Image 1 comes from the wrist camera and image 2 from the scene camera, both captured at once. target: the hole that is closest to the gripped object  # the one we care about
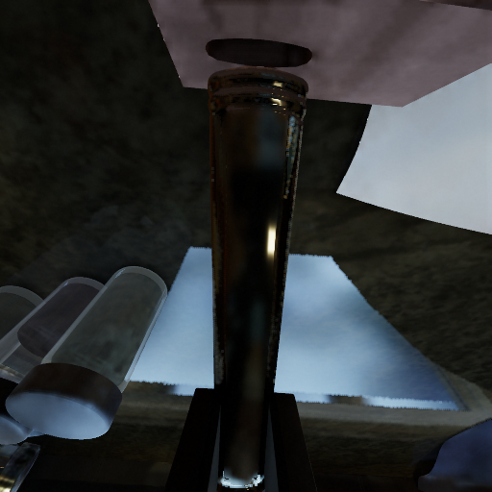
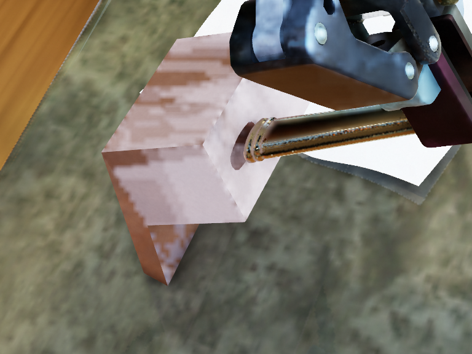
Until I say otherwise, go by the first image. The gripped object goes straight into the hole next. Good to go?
No. Tilt the gripped object's tail end 4° further from the camera, pivoting on its leading end. Move the gripped object 2 mm further from the camera. Then guide it straight in.
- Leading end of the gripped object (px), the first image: (258, 73)
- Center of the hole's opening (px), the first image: (259, 54)
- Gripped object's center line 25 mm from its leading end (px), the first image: (253, 195)
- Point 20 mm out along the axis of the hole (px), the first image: (253, 153)
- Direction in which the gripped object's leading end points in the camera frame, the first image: [0.04, -0.99, -0.14]
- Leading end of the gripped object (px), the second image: (252, 141)
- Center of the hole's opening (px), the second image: (243, 145)
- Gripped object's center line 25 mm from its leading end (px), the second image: (307, 133)
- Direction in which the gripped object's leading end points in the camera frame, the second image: [-0.79, 0.11, 0.60]
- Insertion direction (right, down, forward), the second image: [-0.82, 0.05, 0.56]
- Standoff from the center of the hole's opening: 4 mm
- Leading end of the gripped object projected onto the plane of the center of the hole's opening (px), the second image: (242, 142)
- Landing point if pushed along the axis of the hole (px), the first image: (260, 49)
